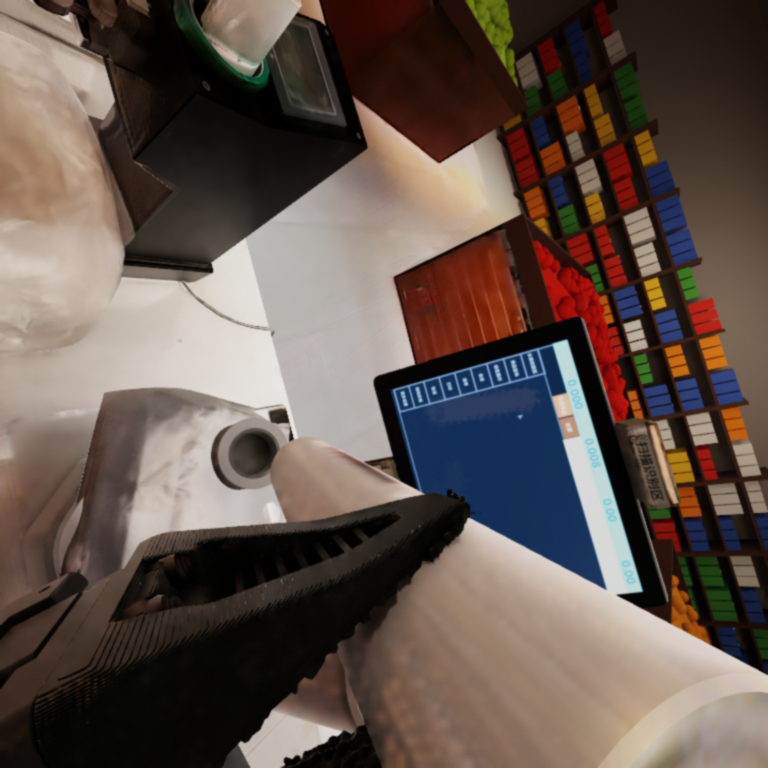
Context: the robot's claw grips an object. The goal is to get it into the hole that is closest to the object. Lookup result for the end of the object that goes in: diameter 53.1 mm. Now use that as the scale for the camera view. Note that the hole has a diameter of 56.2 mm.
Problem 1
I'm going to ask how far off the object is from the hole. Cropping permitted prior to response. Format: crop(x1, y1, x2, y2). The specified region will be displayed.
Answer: crop(190, 300, 490, 600)
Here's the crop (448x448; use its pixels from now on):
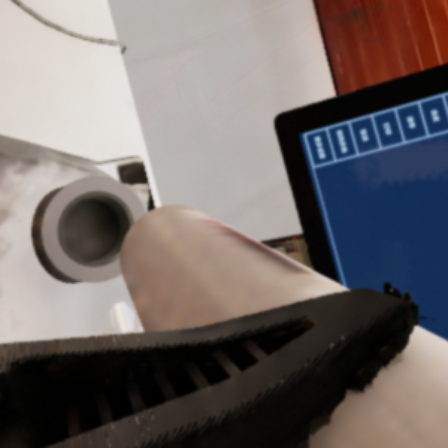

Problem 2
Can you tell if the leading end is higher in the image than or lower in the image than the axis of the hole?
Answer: lower

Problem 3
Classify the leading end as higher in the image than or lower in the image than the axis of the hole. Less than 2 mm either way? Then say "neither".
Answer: lower

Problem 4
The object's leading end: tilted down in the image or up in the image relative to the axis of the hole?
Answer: up

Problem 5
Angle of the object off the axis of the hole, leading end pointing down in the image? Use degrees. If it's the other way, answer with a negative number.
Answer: -10

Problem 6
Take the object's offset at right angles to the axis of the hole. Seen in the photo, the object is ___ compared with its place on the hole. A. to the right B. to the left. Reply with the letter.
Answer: B

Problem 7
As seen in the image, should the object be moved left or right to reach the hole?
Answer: Right
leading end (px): (172, 255)
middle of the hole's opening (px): (96, 228)
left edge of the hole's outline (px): (62, 227)
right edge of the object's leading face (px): (222, 256)
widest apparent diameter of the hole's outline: 69 px
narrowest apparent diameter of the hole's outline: 65 px
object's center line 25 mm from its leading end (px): (180, 263)
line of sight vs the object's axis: 13 deg

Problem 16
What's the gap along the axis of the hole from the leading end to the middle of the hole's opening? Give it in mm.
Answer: Unclear when looking along the axis: roughly 189 to 246 mm. A look from the side would settle it.
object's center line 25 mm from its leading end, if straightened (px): (189, 254)
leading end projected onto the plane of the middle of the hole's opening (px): (81, 257)
